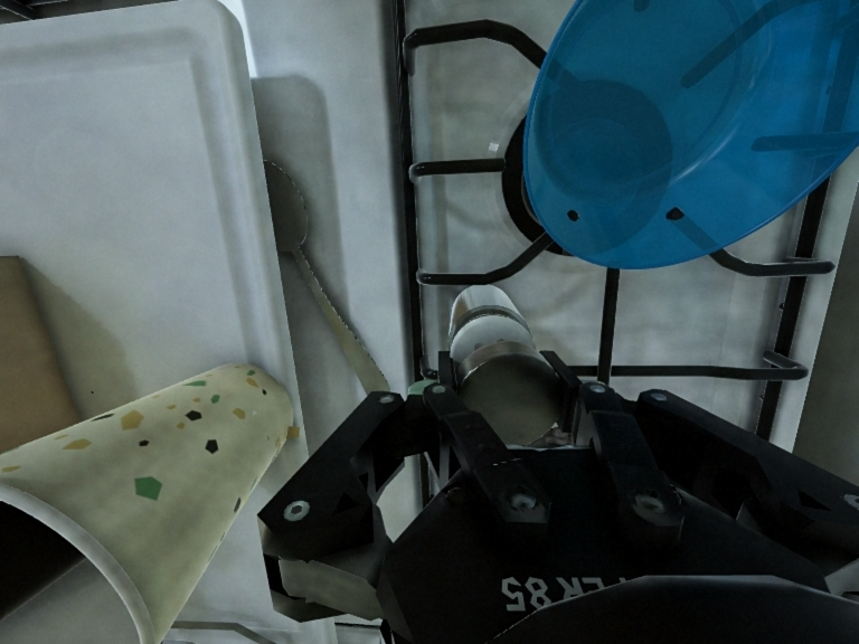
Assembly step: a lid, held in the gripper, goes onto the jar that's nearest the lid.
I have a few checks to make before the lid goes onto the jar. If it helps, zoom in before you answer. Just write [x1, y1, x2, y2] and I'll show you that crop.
[410, 280, 620, 490]
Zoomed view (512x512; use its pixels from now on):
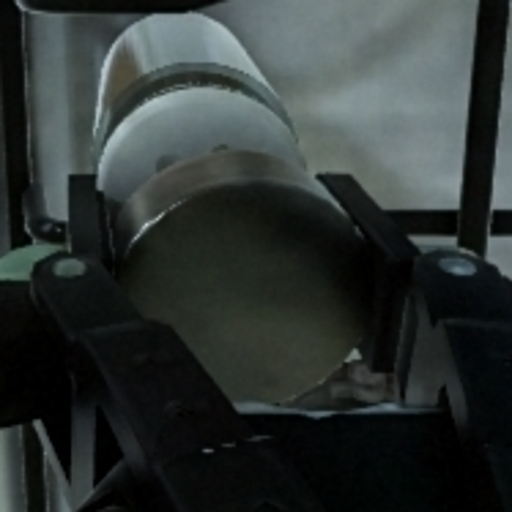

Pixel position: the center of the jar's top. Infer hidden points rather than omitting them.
(202, 197)

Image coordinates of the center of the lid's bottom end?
(225, 260)

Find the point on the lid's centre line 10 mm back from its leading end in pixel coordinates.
(238, 290)

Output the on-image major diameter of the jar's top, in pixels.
215 px

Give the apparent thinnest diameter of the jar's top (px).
197 px

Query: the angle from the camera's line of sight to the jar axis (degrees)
22°

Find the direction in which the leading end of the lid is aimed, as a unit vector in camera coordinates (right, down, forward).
[-0.01, -0.32, 0.95]

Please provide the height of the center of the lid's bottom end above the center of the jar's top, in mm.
6.5 mm

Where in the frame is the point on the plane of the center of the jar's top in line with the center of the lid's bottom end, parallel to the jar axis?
(221, 245)

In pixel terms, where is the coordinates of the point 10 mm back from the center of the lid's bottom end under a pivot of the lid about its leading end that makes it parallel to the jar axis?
(231, 286)

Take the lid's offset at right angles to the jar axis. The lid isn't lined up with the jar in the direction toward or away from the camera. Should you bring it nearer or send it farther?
Nearer

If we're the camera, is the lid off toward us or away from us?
away from us

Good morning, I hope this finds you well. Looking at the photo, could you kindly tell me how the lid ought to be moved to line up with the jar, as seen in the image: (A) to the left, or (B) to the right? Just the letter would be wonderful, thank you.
A

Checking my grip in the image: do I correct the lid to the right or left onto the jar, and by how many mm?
Left, 1.3 mm

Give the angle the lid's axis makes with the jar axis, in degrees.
7°
